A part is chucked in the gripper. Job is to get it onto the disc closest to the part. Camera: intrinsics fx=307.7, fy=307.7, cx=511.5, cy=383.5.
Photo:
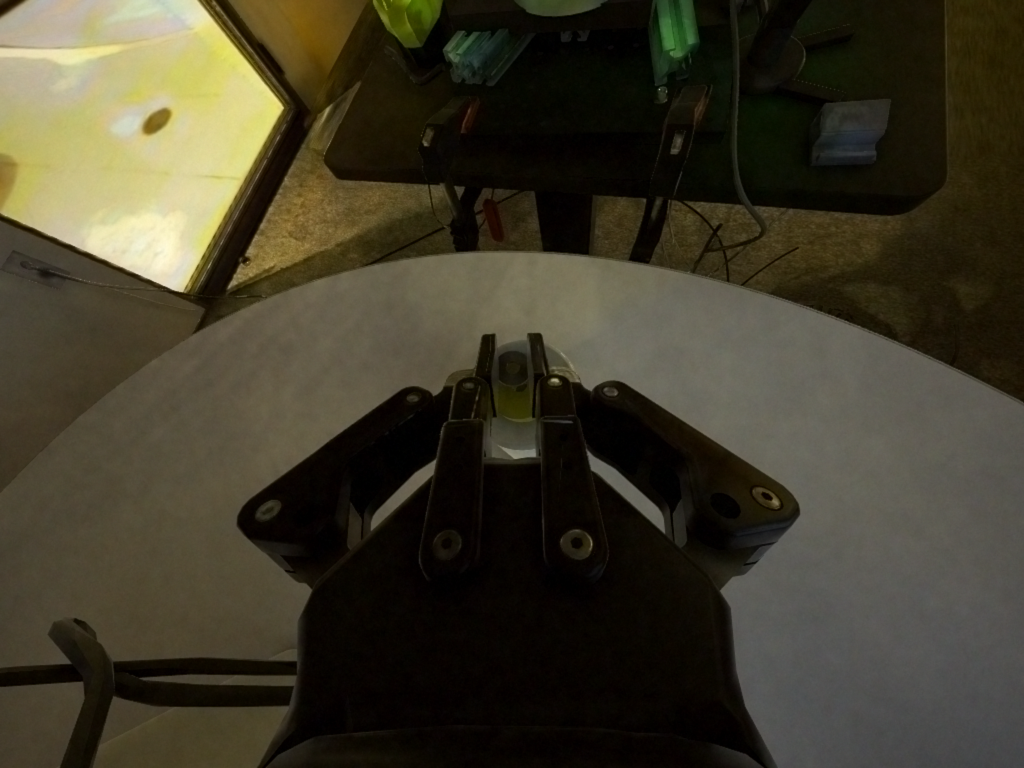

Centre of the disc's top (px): (519, 384)
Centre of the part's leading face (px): (512, 369)
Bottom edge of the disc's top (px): (519, 419)
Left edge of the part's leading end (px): (494, 369)
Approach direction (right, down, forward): [0.20, 0.26, 0.94]
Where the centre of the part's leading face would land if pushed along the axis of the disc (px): (515, 373)
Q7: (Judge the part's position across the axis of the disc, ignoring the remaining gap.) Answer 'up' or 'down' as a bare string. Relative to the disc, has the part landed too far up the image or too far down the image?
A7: up
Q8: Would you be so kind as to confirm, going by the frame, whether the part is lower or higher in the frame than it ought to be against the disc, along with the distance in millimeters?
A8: Higher, 6.3 mm
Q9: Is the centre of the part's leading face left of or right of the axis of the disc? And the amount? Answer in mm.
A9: 2.0 mm left
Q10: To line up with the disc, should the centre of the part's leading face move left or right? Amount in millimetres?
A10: 2.0 mm right
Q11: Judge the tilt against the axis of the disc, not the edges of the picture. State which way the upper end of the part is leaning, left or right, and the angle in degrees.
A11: Right, 10.4 degrees
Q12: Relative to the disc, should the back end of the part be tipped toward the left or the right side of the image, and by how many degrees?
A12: Toward the left side, 10.4 degrees
